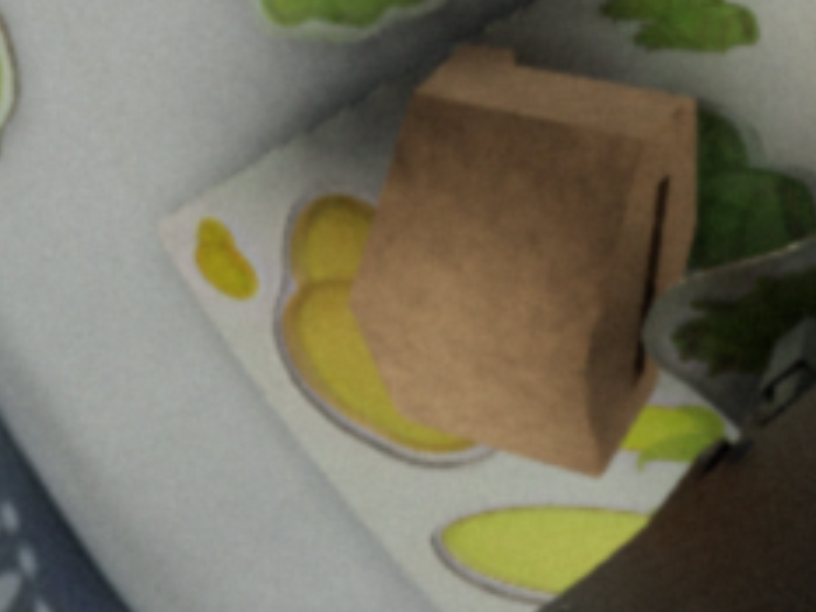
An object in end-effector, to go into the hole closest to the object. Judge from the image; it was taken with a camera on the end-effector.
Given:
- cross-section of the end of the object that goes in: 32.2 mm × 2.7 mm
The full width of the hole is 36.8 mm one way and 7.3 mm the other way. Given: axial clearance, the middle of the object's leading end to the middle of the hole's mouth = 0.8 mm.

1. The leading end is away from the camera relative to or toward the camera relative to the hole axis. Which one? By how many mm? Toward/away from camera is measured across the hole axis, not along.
Can't tell exactly from this view: somewhere between 10 mm toward and 2 mm away. A closer look or another angle would help.
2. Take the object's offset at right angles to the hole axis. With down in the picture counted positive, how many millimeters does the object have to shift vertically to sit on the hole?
-6 mm
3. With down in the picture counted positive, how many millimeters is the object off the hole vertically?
6 mm
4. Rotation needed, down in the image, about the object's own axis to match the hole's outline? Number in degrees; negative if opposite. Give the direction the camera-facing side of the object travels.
7
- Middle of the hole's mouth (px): (650, 284)
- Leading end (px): (645, 324)
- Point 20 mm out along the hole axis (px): (771, 310)
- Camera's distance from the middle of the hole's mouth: 15.4 cm
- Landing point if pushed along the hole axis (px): (640, 323)
